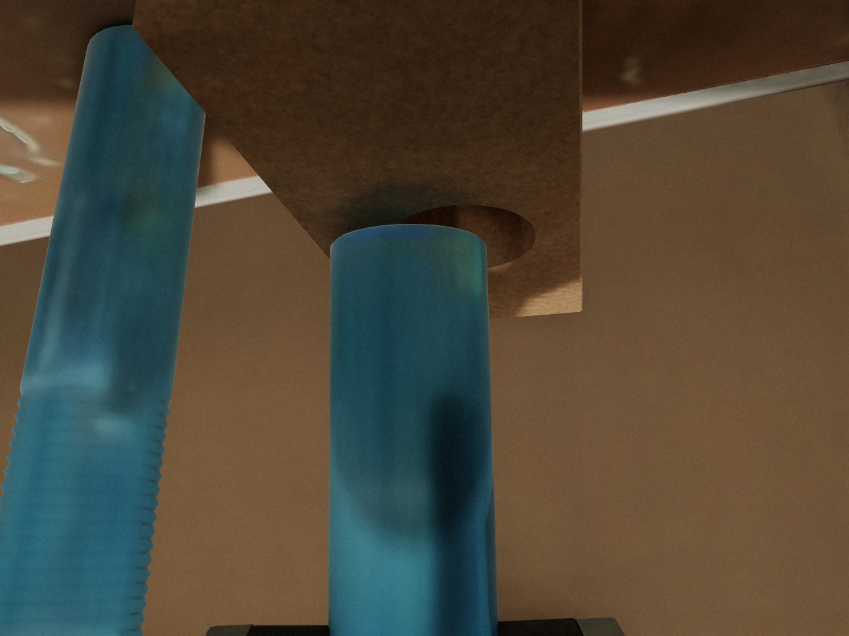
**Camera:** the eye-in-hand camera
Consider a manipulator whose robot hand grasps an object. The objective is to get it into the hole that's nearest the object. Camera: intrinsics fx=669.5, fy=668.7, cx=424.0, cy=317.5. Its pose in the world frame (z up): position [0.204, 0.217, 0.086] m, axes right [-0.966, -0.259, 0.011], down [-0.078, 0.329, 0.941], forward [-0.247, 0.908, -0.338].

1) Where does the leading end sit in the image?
(408, 245)
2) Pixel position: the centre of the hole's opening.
(461, 241)
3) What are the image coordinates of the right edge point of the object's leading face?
(486, 244)
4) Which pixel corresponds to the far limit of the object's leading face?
(411, 264)
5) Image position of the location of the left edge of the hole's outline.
(387, 243)
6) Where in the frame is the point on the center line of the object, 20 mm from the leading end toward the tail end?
(410, 396)
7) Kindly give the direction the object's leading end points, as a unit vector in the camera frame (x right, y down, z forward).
[-0.02, -0.99, 0.16]
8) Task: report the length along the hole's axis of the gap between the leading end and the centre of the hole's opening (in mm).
3.8
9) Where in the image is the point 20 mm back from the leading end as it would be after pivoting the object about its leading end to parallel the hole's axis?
(408, 392)
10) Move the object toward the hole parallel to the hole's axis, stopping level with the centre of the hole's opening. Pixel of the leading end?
(408, 220)
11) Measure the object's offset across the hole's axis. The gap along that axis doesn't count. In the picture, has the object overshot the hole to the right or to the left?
It has overshot to the left.
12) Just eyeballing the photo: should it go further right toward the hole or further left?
It should go further right.
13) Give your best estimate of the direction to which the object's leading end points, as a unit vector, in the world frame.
[0.05, -0.18, -0.98]
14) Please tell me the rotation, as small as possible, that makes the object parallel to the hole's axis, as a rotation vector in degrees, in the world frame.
[10, 3, 0]
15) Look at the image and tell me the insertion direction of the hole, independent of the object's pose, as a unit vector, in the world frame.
[0.00, 0.00, -1.00]
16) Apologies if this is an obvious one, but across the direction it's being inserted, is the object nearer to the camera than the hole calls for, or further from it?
nearer
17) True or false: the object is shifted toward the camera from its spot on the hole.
True
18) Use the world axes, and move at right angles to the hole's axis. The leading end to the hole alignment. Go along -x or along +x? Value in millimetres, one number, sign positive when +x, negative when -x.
-9.0
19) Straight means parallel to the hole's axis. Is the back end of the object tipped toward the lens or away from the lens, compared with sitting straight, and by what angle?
Away from the lens, 11°
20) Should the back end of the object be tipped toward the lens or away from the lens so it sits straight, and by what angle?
Toward the lens, 11°
